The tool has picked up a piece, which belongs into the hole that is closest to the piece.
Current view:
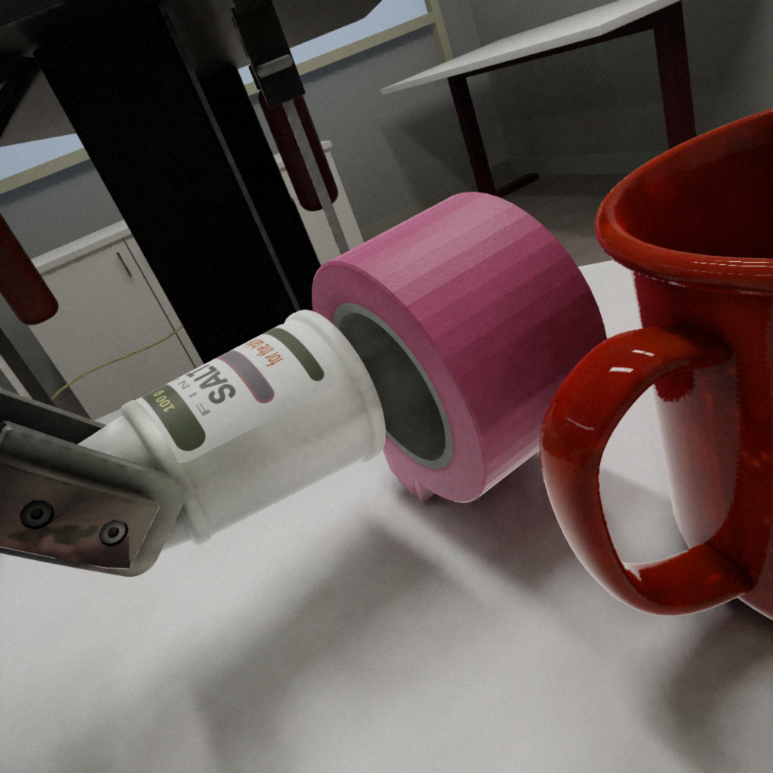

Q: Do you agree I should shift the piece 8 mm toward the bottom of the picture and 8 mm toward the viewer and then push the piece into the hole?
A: No. Swing the piece's tail end 3 deg toward the bottom of the picture and 4 deg away from the viewer, pivoting on its leading end. Then make that move, and push it straight in.
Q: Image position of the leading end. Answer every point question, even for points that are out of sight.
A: x=338, y=383
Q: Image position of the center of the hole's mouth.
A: x=388, y=388
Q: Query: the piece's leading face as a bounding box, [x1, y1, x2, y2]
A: [293, 308, 388, 455]
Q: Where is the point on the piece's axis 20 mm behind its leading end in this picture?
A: x=274, y=418
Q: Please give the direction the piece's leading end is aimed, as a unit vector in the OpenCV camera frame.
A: [0.79, -0.45, 0.42]
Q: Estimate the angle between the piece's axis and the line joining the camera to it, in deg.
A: 69
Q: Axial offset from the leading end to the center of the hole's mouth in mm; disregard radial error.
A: 9 mm
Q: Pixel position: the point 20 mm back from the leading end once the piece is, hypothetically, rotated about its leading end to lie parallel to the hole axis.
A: x=276, y=422
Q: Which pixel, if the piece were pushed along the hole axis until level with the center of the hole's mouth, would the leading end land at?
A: x=364, y=367
